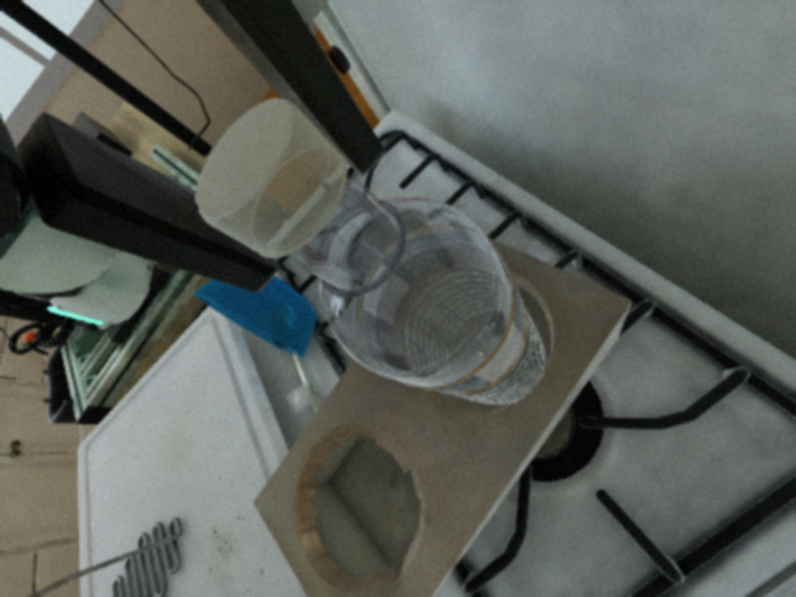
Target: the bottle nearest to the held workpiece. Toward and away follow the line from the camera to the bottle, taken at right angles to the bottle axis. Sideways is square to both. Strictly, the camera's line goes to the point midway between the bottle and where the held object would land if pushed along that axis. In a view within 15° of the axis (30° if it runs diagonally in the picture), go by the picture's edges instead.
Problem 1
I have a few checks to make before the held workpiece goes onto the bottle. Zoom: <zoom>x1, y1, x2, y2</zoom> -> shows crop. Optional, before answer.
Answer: <zoom>200, 120, 430, 350</zoom>
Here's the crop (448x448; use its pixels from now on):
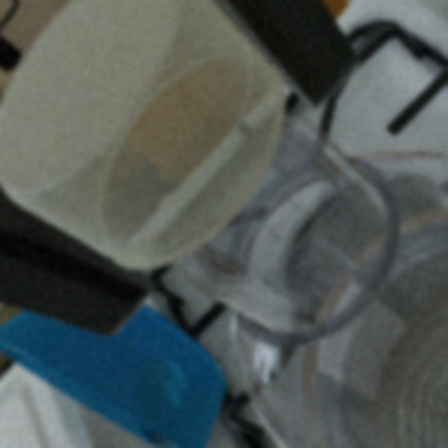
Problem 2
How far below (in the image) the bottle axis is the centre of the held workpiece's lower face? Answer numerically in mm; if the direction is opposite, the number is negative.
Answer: 0.5
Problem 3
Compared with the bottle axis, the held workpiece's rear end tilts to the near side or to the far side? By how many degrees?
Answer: 3° to the far side
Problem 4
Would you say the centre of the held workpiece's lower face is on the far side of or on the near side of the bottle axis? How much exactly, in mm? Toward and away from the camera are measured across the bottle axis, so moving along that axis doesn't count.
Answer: 0.7 mm to the far side
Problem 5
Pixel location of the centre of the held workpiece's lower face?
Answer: (183, 154)
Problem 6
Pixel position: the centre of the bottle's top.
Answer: (256, 207)
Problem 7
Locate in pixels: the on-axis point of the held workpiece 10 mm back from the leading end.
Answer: (106, 94)
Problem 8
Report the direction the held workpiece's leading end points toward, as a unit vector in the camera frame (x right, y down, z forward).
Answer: [0.48, 0.34, 0.81]
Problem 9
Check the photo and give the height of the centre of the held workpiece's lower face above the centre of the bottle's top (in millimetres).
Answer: 11.8
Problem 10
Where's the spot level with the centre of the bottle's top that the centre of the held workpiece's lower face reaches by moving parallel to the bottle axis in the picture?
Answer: (251, 208)
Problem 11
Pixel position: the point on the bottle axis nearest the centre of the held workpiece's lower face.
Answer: (189, 153)
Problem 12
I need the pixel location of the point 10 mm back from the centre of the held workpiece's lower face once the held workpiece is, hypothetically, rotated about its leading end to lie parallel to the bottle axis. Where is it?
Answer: (108, 95)
